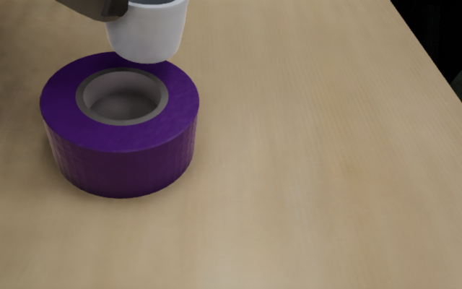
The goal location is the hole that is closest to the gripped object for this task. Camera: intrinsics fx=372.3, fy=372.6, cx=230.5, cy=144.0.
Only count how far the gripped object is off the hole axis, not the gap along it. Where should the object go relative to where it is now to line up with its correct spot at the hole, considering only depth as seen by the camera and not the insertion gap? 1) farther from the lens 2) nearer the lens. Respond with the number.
2

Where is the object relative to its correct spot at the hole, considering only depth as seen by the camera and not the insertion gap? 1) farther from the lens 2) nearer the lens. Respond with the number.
1

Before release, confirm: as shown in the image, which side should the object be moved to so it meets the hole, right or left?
Left

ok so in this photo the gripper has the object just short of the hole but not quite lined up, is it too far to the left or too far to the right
too far to the right
